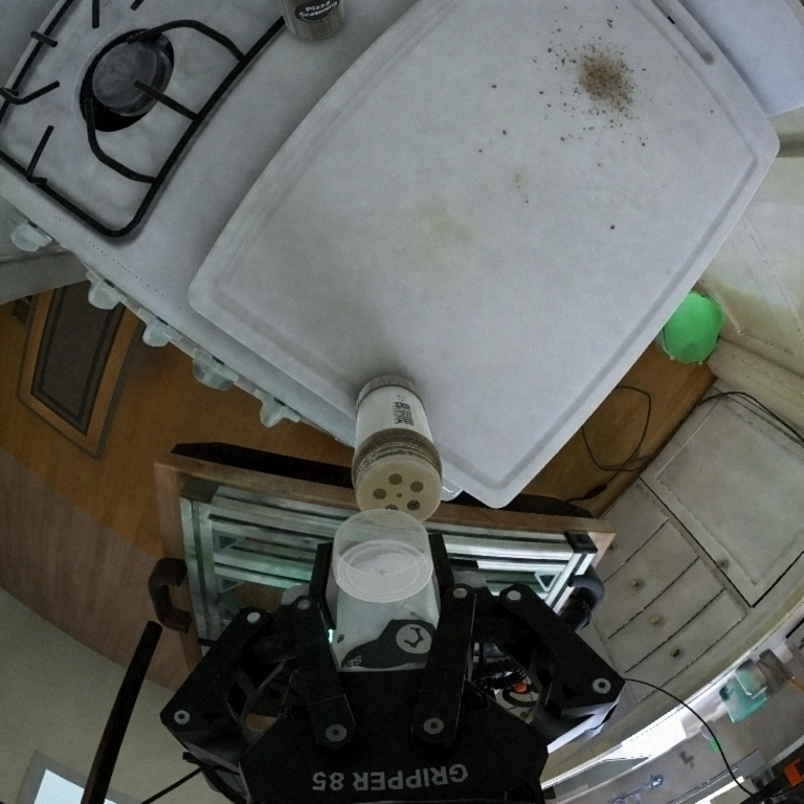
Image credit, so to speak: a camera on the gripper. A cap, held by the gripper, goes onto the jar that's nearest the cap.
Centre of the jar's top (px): (399, 495)
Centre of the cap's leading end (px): (381, 544)
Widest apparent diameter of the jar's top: 87 px
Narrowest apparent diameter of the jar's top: 70 px
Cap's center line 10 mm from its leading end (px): (382, 560)
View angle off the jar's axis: 36°
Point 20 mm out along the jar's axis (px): (403, 523)
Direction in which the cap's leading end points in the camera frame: [-0.07, -0.42, 0.90]
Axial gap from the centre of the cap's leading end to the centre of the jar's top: 0.80 cm
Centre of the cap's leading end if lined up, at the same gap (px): (400, 506)
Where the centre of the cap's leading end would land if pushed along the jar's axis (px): (380, 533)

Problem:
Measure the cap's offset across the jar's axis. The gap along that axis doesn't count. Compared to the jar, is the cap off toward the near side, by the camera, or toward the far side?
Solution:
Toward the far side, 21.4 mm.

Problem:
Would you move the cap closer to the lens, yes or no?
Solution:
Yes

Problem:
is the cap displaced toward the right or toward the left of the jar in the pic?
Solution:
toward the left

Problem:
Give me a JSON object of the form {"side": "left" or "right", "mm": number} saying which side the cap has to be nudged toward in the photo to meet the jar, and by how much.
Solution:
{"side": "right", "mm": 10.1}

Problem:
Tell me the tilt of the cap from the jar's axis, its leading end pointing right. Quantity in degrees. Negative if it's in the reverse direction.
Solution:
1

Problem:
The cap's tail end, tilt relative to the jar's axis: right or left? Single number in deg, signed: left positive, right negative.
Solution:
1
